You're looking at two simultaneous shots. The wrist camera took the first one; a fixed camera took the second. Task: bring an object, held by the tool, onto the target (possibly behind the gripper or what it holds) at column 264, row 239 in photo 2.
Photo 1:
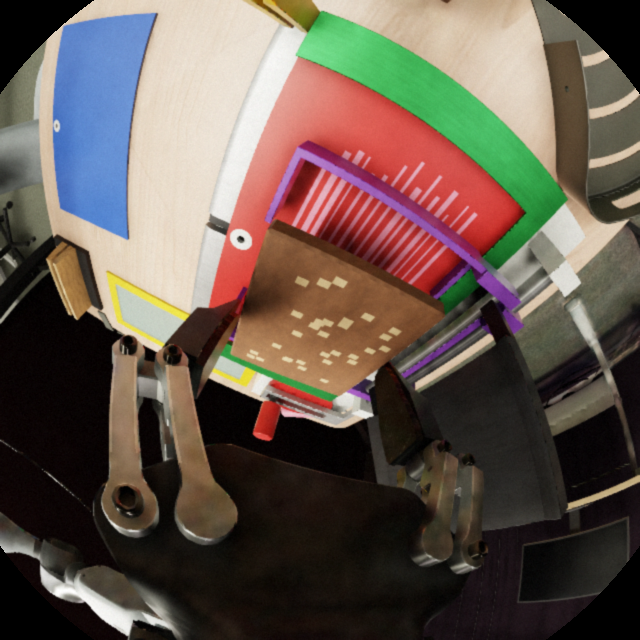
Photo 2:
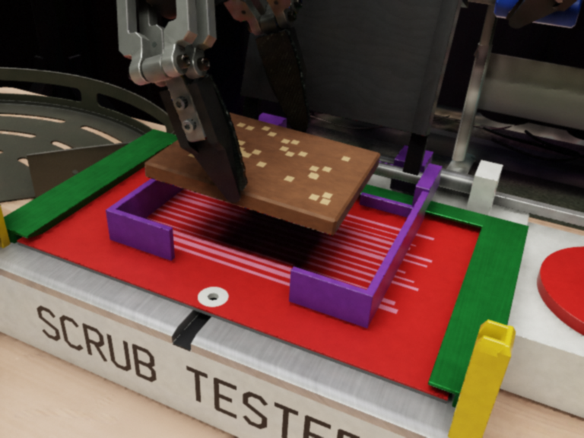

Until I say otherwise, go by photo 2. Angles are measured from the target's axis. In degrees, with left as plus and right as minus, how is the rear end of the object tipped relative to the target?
-3°
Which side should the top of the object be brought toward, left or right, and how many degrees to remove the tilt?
Left, 3°
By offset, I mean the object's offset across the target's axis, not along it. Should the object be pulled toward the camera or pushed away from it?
pulled
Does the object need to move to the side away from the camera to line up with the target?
No
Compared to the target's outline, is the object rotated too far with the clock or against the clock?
against
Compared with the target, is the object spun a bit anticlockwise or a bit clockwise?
anticlockwise
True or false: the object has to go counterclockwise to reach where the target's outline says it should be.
False.
